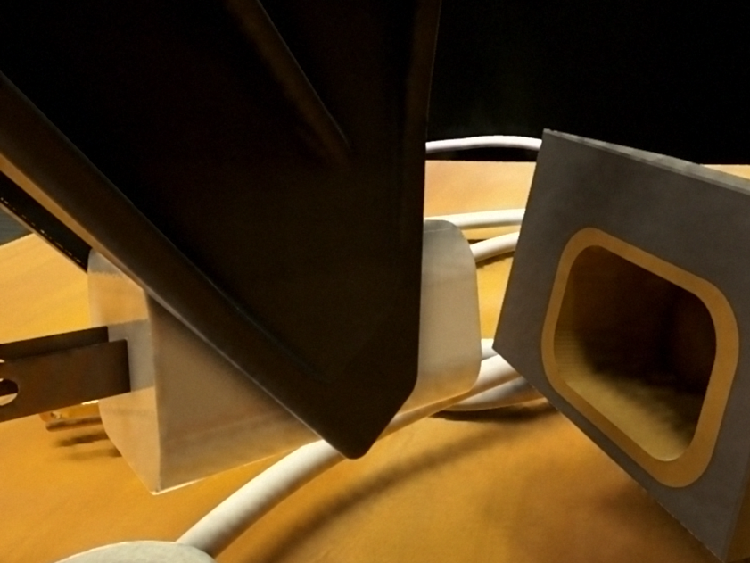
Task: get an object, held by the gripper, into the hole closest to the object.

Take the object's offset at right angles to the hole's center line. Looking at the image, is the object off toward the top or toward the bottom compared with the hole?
It's off toward the top of the image.

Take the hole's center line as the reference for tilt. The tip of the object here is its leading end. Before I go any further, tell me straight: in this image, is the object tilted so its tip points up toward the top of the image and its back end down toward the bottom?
Yes

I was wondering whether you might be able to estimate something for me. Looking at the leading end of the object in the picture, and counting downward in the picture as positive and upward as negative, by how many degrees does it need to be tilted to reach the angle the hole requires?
+13°

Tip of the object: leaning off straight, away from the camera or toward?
Away

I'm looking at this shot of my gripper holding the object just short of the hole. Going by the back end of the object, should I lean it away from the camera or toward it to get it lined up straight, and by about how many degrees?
Away from the camera, 6°

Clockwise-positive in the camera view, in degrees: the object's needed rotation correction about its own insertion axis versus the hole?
14°

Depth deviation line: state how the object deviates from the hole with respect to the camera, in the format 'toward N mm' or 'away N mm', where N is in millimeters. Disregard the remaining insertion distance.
away 4 mm
